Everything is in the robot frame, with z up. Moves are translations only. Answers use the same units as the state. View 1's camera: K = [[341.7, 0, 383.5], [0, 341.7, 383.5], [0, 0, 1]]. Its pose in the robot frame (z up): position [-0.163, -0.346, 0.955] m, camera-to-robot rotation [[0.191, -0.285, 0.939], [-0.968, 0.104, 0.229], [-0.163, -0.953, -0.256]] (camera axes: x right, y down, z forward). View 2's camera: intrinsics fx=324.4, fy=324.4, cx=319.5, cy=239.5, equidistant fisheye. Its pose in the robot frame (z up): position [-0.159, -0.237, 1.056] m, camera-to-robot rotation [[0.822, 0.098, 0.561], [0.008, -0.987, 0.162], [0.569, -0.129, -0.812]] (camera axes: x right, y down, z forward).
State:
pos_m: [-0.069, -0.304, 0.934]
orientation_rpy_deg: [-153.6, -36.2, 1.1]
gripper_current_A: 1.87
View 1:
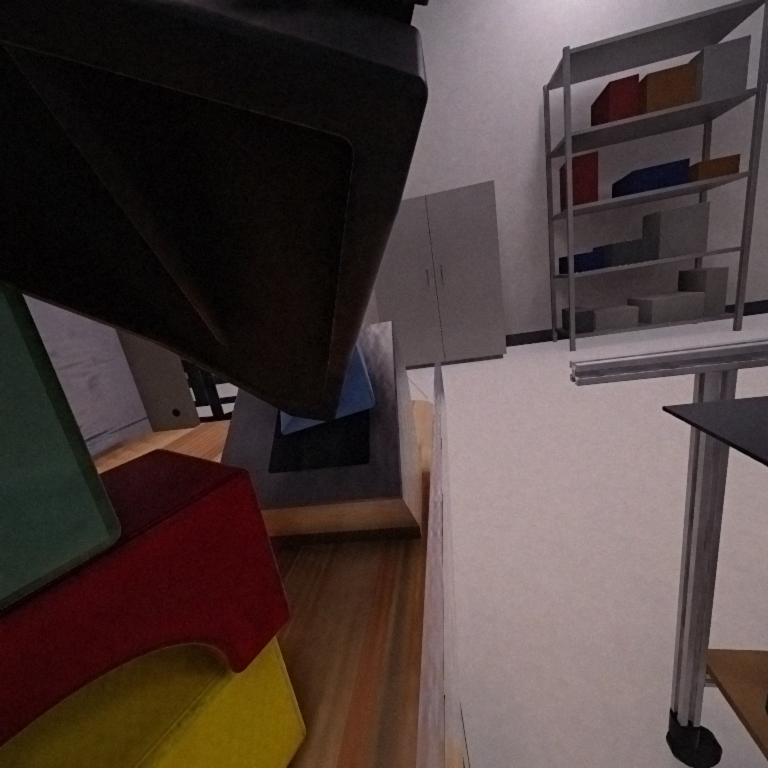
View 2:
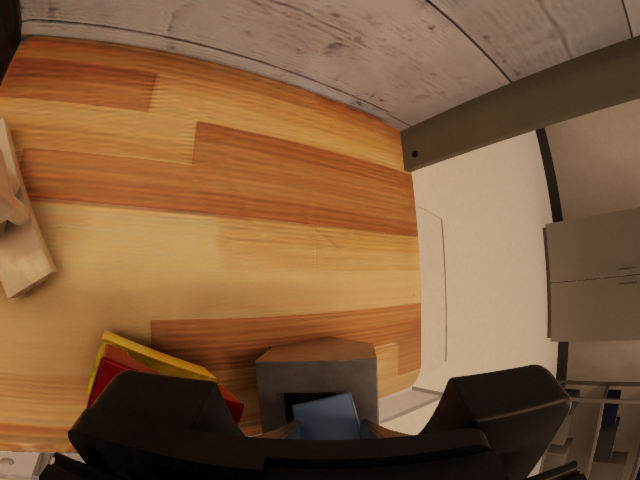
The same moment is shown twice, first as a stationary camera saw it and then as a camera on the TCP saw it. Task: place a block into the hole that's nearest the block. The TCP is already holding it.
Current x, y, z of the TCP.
[-0.069, -0.304, 0.934]

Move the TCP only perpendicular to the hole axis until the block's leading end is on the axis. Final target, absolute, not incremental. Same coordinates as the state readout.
[-0.078, -0.304, 0.927]
